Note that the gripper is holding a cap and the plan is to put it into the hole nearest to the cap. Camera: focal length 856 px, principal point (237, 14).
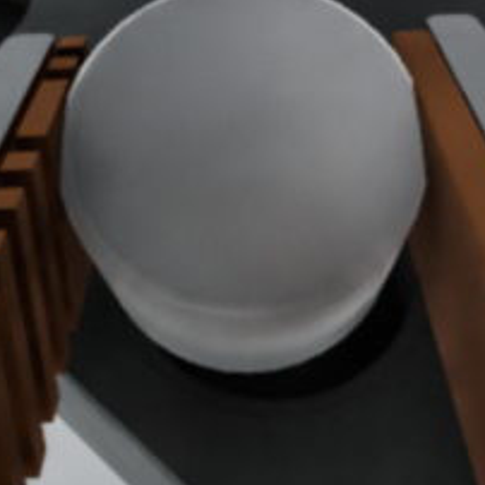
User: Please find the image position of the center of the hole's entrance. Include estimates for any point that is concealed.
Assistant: (271, 254)

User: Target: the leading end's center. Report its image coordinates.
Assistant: (246, 213)

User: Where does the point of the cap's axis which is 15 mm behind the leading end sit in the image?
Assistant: (242, 147)

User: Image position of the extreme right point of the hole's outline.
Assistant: (414, 250)

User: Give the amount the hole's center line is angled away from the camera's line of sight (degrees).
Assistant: 30 degrees

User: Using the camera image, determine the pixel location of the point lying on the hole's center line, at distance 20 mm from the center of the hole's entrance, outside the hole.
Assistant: (269, 122)

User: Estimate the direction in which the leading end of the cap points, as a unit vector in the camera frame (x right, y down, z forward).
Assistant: [0.03, 0.52, 0.86]

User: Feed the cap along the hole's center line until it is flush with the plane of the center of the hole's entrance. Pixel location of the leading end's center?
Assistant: (248, 260)

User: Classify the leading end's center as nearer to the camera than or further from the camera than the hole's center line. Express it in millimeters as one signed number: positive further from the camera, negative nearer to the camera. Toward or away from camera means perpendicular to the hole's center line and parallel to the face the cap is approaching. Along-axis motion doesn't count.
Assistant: -0.6

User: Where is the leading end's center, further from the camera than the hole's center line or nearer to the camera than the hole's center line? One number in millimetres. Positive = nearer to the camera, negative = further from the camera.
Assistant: 0.6

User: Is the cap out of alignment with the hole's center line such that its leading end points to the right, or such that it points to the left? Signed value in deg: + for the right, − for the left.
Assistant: 0

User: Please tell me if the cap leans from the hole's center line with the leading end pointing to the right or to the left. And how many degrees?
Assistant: 0 degrees

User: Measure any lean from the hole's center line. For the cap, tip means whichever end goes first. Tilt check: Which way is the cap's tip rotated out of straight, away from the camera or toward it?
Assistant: The tip is rotated 14° away from the camera.
